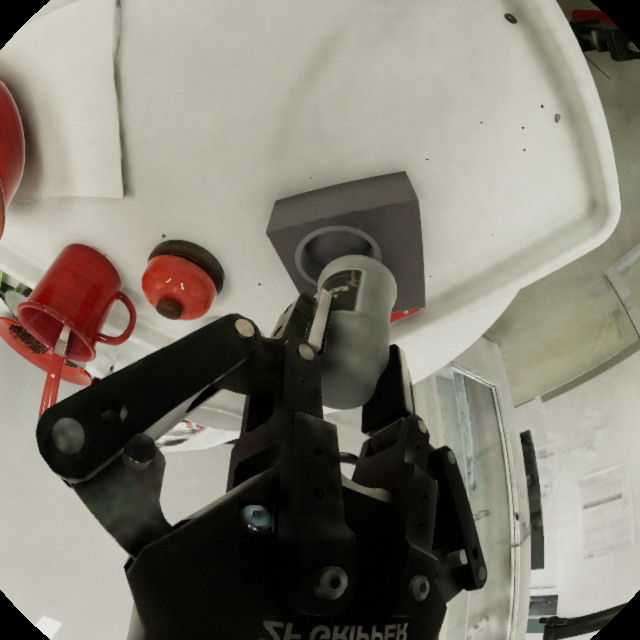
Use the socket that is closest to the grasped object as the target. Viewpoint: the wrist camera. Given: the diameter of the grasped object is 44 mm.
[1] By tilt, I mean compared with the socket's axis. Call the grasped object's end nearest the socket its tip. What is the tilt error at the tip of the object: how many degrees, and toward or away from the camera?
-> 15° away from the camera

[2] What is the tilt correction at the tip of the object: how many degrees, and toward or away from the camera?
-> 15° toward the camera

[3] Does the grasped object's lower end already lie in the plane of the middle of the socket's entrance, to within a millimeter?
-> no

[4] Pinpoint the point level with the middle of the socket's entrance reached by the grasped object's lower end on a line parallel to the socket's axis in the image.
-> (355,264)

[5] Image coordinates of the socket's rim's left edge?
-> (300,262)

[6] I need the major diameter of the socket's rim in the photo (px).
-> 76 px

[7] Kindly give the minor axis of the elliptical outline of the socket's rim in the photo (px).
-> 56 px

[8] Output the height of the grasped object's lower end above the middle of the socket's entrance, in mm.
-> 20.6 mm

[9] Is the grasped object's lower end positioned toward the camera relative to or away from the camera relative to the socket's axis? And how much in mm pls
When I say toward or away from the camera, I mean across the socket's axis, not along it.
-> away, 3.1 mm

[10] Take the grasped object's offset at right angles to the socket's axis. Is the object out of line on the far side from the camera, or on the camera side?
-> On the far side from the camera, 3.1 mm.

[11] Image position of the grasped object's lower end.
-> (357,289)

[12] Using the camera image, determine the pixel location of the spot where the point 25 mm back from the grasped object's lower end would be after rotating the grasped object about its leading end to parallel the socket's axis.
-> (359,326)

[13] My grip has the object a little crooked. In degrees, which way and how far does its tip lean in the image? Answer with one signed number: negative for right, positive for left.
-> -9°

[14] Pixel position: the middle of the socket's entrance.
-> (338,261)

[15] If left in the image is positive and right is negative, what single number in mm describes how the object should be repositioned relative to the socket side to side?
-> +10.5 mm

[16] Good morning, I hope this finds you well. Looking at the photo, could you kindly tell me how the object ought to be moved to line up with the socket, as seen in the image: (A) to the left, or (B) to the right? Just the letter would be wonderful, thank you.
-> A

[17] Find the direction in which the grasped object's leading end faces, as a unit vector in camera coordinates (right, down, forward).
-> [0.21, -0.63, 0.75]

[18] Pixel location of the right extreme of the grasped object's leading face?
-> (396,291)

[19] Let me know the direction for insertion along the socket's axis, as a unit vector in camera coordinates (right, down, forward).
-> [0.04, -0.81, 0.59]

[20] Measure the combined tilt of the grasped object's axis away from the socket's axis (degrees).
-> 17 degrees
